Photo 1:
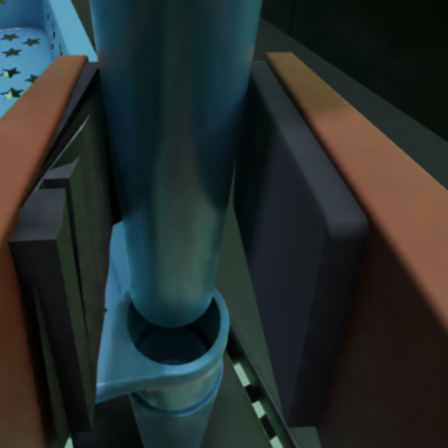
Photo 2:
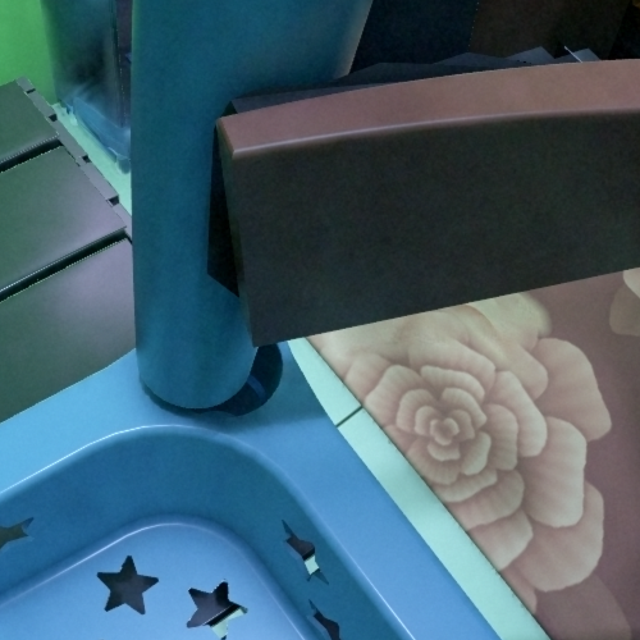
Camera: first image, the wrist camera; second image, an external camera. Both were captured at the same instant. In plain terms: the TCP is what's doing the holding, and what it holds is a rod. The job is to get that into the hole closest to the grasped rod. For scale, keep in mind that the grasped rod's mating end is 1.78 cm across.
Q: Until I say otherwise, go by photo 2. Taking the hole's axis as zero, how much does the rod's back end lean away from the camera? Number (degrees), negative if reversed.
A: 1.1

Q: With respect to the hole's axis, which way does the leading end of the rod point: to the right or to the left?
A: left

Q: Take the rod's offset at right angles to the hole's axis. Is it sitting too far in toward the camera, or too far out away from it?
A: Too far in toward the camera

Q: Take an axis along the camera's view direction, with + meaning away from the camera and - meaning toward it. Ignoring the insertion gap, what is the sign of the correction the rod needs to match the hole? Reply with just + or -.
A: +

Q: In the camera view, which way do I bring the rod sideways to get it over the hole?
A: To the right

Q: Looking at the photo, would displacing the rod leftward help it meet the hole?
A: No
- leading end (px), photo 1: [171, 289]
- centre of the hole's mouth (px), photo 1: [173, 316]
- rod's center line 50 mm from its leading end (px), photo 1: [174, 101]
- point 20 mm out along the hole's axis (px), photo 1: [175, 255]
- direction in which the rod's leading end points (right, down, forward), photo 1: [-0.02, 0.76, 0.65]
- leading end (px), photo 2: [193, 360]
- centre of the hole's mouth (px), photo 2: [221, 361]
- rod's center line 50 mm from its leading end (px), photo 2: [237, 74]
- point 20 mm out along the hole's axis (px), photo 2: [227, 284]
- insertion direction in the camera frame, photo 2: [-0.09, 0.52, 0.85]
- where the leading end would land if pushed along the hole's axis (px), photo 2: [193, 369]
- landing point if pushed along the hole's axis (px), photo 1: [171, 296]
